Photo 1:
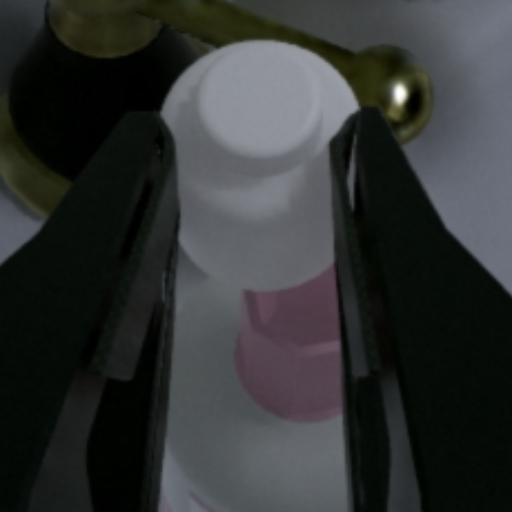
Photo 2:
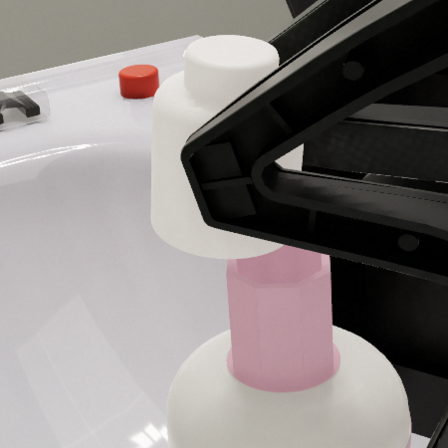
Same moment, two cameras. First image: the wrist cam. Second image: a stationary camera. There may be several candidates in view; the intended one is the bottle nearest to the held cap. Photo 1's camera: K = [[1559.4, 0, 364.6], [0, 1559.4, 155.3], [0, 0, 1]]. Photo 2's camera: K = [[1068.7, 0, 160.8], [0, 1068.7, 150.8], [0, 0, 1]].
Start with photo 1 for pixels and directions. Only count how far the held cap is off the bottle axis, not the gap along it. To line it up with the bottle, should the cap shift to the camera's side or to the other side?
the camera's side
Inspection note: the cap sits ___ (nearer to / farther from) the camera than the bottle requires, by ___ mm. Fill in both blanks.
Farther from, 7.0 mm
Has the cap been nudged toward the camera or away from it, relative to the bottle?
Away from it
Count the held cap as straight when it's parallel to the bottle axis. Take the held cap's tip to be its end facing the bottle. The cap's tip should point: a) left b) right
a
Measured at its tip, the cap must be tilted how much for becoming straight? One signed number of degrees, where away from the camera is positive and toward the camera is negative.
-7°
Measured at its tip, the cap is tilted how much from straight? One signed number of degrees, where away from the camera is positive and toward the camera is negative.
+7°
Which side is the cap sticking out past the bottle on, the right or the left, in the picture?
left
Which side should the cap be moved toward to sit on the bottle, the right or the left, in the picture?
right
